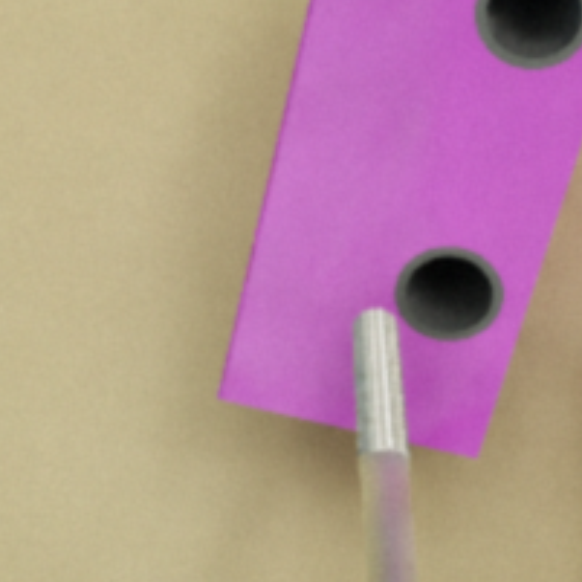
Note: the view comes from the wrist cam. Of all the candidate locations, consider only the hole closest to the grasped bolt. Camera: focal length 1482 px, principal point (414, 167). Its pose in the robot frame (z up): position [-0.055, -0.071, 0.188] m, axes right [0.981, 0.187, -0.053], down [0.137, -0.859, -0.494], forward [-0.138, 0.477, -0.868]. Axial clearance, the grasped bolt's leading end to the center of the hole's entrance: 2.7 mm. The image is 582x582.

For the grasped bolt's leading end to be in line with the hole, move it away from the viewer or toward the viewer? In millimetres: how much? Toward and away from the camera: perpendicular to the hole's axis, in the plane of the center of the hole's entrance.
2.7 mm toward
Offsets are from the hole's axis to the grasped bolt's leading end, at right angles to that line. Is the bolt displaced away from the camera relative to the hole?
Yes
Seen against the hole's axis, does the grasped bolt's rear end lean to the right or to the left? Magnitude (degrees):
5.5° right
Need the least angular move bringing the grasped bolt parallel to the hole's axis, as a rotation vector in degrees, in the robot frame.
[0, -3, -4]
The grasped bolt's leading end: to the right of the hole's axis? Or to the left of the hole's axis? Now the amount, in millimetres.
7.5 mm left
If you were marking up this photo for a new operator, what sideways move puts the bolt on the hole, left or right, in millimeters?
Right, 7.5 mm
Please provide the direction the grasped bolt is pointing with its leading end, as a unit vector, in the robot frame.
[-0.24, 0.79, -0.56]
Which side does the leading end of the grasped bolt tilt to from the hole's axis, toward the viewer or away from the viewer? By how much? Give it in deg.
0.5° toward
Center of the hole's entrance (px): (449, 294)
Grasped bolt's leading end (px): (374, 324)
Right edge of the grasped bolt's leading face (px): (397, 325)
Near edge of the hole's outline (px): (452, 256)
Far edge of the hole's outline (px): (445, 332)
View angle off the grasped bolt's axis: 32.2°
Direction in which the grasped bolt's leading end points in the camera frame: [-0.06, -0.44, 0.90]
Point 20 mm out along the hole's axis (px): (445, 402)
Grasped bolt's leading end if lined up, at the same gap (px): (448, 307)
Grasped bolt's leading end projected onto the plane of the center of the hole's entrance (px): (376, 311)
